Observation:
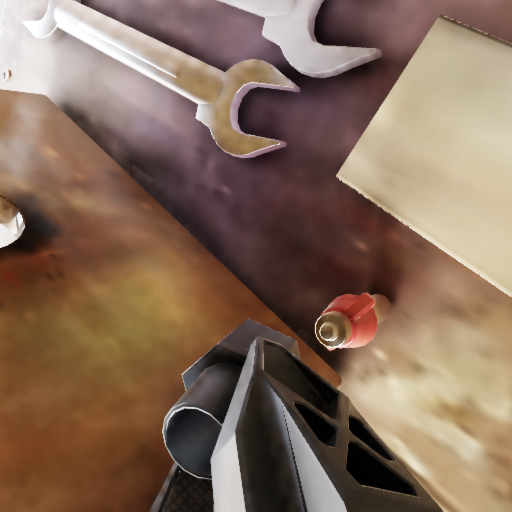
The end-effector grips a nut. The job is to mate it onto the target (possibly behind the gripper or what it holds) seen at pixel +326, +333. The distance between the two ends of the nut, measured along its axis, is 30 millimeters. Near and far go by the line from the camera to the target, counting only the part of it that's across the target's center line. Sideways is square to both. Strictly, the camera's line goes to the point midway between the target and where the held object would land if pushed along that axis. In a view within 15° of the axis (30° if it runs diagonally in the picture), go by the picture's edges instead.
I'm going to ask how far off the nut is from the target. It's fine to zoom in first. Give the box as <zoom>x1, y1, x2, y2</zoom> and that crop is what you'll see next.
<zoom>60, 210, 340, 490</zoom>
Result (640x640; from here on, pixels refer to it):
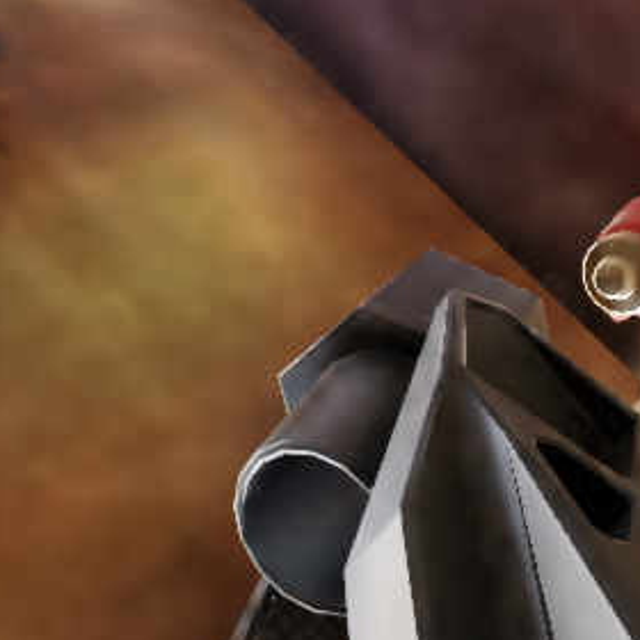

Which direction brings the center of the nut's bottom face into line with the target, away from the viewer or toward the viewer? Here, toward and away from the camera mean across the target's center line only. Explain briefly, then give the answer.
Leading end at (456, 359), target at (608, 281)
Gap along the axis ≈ 31.8 mm
Pushed straight on, it lands at (584, 294)
Its miss has a component of 26.9 px away from the viewer
Scale that way ≈ 6.69 px/mm
Offset = 26.9 / 6.69 = 4.0 mm
Answer: toward

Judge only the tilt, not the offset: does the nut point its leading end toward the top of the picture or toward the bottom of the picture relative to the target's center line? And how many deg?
up, 13 deg

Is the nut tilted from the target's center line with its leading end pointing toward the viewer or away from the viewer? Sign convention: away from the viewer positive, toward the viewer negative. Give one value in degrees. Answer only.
5
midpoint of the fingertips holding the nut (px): (360, 390)
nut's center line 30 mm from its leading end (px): (313, 531)
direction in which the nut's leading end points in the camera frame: [0.37, -0.19, 0.91]
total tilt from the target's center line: 14 deg
